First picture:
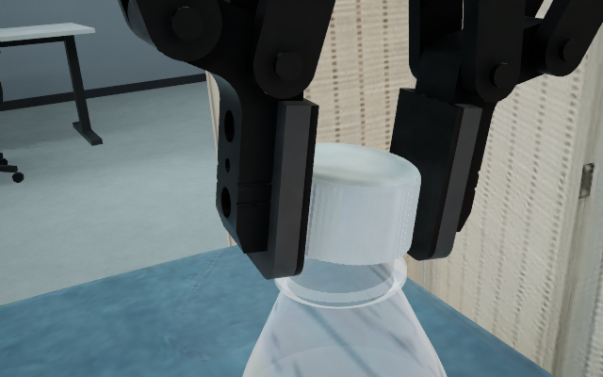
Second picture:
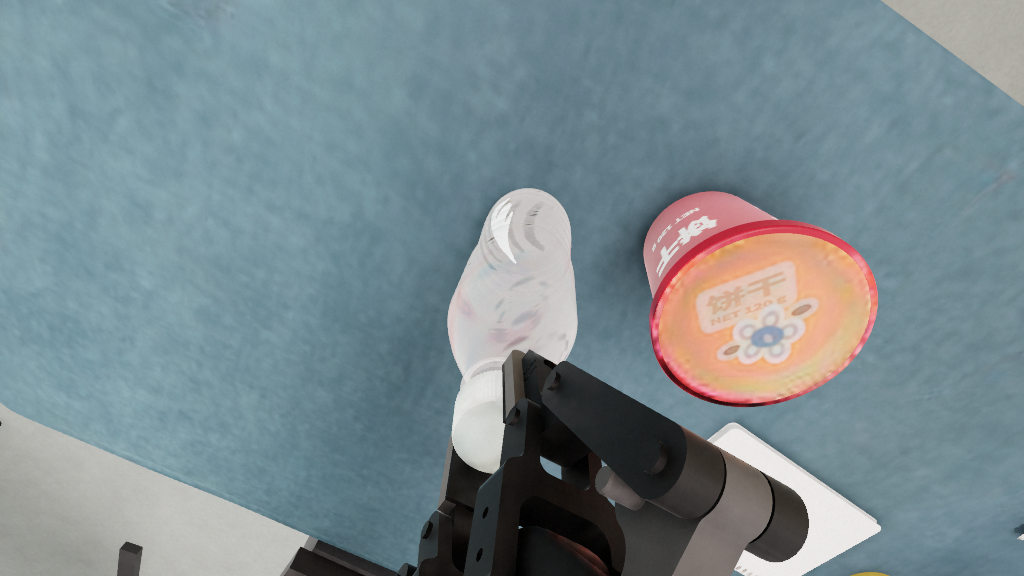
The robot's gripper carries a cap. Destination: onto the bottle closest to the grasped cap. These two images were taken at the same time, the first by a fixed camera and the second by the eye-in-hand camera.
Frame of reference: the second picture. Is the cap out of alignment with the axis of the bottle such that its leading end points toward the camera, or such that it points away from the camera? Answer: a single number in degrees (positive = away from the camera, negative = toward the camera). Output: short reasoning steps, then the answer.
If it were straight, the cap would be seen about 42° from end-on
It's seen about 36° from end-on
Its back end leans 42 - 36 = 6° toward the camera, so its leading end points away from the camera
Answer: 6

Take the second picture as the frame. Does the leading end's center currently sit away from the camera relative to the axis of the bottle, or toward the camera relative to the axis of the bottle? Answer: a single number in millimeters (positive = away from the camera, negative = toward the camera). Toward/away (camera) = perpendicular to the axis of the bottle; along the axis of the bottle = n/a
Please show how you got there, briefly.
The second picture: leading end at (498, 407), bottle at (500, 393)
The first picture: leading end at (340, 233), bottle at (339, 264)
Let g be the gap along the axis, d the offset away from the second picture's camera, and s the offset to the right in the second picture
s ≈ 0.3 mm
In the second picture it looks 5.0 mm out along the axis: 0.65 g + 0.76 d = 5.0
In the first picture it looks 7.4 mm out along the axis: 0.88 g - 0.37 d - 0.3 s = 7.4
Solving: g = 8.3 mm, d = -0.5 mm
Answer: -0.5
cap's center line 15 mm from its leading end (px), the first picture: (348, 173)
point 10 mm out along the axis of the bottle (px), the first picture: (338, 227)
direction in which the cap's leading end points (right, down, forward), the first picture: [-0.10, 0.94, 0.34]
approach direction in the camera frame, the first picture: [0.05, 0.93, 0.35]
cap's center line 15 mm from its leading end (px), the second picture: (498, 433)
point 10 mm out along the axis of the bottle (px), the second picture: (497, 411)
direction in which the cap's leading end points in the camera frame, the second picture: [-0.03, -0.37, 0.93]
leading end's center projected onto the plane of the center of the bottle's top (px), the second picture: (501, 392)
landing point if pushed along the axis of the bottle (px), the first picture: (341, 264)

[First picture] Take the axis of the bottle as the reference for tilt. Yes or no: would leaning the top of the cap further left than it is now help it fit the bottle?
yes

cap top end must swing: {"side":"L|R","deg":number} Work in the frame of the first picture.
{"side":"L","deg":8}
